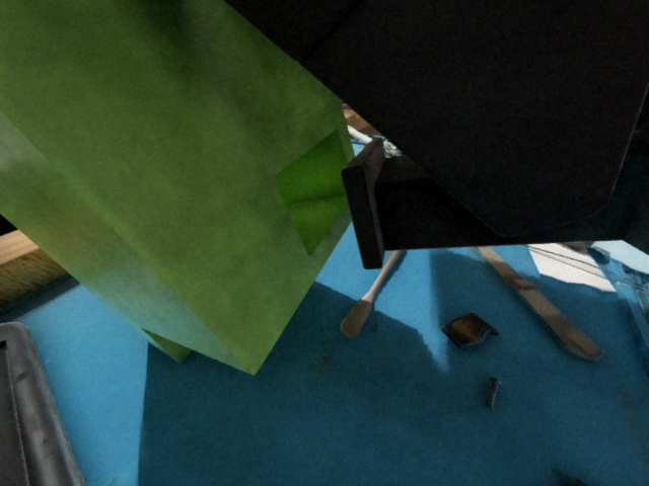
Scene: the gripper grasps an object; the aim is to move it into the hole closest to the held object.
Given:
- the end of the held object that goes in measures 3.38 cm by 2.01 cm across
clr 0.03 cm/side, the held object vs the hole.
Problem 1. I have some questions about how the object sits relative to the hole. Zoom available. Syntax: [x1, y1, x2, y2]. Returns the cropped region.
[170, 80, 440, 350]
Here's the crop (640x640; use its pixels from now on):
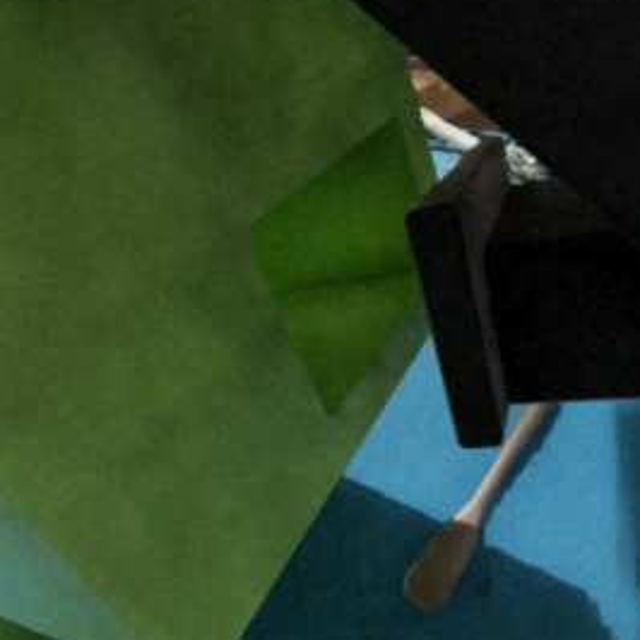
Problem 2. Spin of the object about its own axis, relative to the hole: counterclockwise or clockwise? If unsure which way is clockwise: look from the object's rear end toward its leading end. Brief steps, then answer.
Across its leading end, its midline runs from (445, 161) to (484, 358)
Matched to the hole, that would run from (443, 164) to (485, 353)
So it's rolled about 7° clockwise
Answer: clockwise
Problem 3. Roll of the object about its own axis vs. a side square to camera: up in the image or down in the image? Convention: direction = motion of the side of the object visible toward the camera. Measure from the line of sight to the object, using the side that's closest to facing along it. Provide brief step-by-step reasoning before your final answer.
Across its leading end, its midline runs from (445, 161) to (484, 358)
Square to the camera, that would run from (452, 161) to (479, 367)
So it's rolled about 16° down in the image
Answer: down
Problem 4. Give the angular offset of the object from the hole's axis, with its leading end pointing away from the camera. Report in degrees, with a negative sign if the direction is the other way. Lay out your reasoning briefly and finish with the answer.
If it were straight, the object would be seen about 70° from end-on
It's seen about 78° from end-on
Its rear end leans 78 - 70 = 8° away from the camera, so its leading end points towards the camera
Answer: -8
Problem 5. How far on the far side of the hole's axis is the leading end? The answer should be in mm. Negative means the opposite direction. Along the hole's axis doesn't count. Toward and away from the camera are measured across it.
-1.8
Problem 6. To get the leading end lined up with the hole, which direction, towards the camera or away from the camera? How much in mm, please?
1.8 mm away
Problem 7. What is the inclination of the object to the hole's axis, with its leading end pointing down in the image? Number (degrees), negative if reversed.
1
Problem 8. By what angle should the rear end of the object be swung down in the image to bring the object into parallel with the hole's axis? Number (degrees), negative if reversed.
1
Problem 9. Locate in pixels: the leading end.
(466, 268)
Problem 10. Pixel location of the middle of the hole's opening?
(367, 250)
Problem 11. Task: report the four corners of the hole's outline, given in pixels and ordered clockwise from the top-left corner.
(235, 219), (397, 115), (441, 267), (330, 421)
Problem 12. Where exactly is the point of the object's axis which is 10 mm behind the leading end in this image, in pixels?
(576, 248)
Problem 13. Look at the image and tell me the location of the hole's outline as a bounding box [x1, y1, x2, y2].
[235, 115, 441, 421]
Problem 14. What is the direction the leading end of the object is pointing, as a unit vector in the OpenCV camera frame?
[-0.91, 0.08, 0.41]
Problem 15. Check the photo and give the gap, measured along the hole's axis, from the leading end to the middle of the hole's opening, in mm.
11.7
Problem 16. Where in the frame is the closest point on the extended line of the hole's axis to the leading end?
(468, 231)
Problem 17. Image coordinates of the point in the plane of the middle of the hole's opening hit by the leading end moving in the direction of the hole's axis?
(364, 282)
